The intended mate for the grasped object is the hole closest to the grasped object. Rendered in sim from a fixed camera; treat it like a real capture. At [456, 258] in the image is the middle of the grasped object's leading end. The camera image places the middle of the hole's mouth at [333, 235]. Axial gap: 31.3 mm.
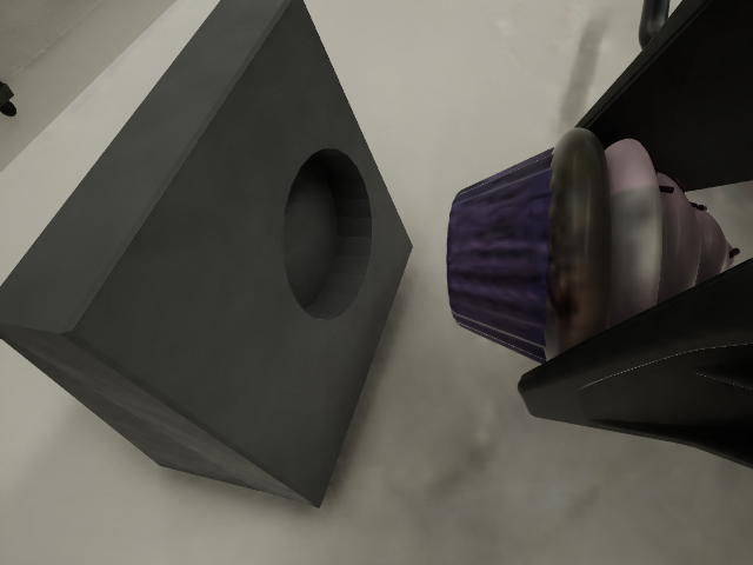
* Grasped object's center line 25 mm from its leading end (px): [577, 258]
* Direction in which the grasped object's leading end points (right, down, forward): [-0.96, -0.01, 0.29]
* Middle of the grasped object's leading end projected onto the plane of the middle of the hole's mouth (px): [333, 251]
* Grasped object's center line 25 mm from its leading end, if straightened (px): [576, 266]
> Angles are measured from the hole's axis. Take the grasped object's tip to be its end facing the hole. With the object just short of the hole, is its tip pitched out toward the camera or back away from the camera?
Out toward the camera
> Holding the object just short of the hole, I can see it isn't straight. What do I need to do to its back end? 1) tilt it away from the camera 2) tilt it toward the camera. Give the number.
2
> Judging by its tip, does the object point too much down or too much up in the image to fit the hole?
down
